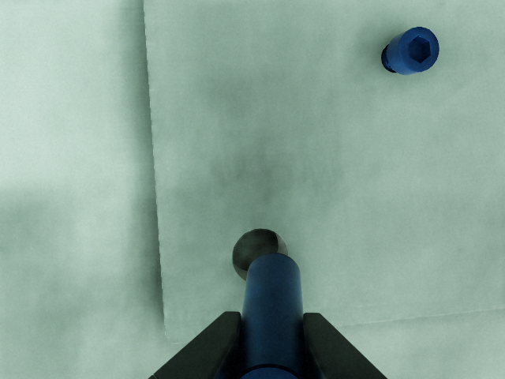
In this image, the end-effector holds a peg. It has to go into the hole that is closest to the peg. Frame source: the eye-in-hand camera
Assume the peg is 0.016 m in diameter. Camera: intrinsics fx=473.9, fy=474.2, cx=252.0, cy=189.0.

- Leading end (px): (273, 275)
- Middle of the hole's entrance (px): (260, 256)
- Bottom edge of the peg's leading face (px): (273, 298)
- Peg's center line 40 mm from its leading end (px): (270, 366)
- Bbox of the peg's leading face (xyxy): [247, 251, 300, 298]
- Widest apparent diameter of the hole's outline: 56 px
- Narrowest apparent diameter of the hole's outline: 53 px
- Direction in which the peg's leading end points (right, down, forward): [0.06, -0.33, 0.94]
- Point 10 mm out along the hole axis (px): (266, 265)
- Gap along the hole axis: 4.9 mm
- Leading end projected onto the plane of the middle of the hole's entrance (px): (270, 271)
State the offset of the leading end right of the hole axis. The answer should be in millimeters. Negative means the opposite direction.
3.2
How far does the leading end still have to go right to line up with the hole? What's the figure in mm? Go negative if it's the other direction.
-3.2
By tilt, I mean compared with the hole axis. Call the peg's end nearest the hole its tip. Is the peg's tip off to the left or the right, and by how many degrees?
The right, 12.3°
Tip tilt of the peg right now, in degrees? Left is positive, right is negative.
-12.3°
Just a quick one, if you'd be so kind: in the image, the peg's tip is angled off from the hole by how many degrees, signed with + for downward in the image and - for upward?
-12.8°
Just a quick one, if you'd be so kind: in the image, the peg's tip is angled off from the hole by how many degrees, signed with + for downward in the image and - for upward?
-12.8°
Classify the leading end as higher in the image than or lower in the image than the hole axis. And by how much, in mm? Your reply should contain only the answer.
Lower, 4.8 mm
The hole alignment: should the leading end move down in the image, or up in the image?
Up
